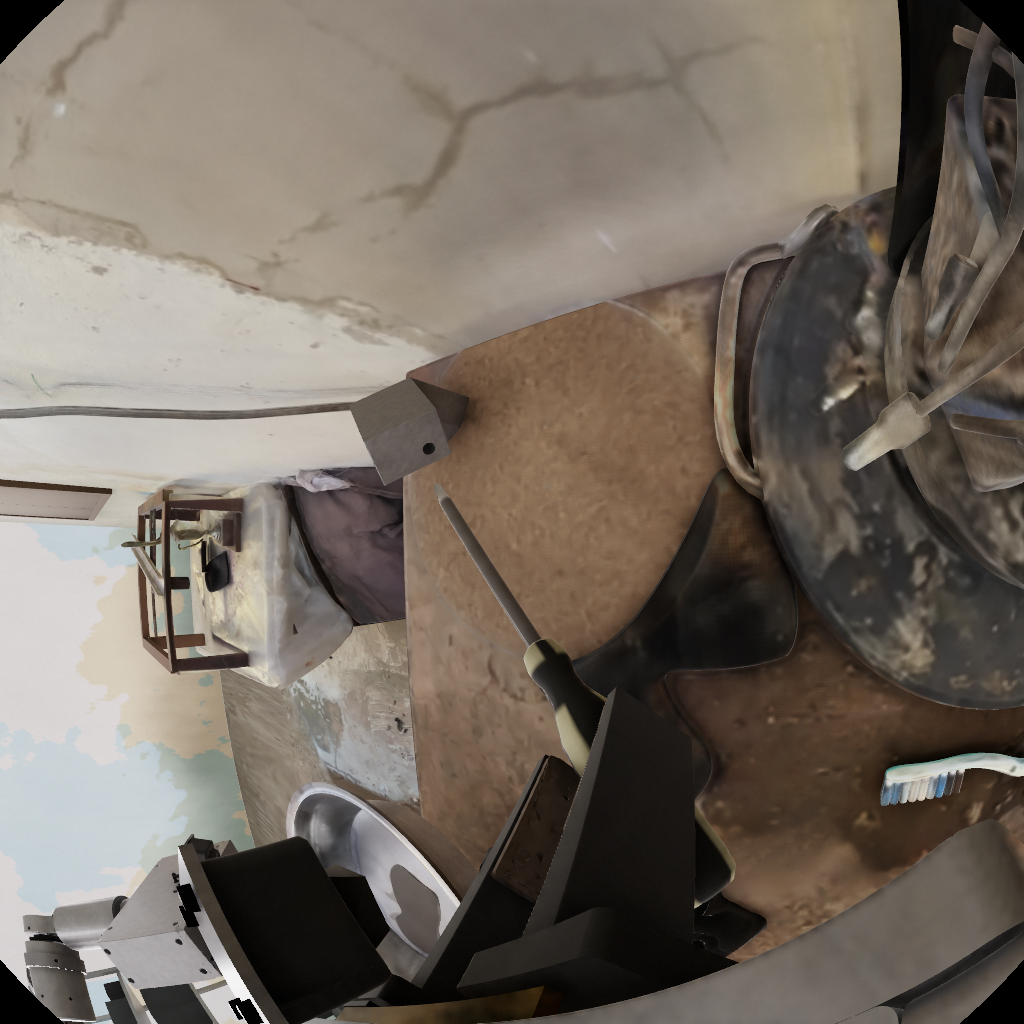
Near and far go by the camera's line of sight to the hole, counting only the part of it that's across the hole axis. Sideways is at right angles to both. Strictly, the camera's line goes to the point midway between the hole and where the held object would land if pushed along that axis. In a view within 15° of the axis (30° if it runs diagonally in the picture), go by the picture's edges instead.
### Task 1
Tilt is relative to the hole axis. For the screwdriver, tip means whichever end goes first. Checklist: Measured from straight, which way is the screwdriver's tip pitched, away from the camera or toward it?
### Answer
The tip is pitched 3.0° toward the camera.
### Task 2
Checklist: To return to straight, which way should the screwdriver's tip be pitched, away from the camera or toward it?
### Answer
The tip should be pitched 3.0° away from the camera.
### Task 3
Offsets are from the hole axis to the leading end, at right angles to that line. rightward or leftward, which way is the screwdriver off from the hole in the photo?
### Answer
leftward
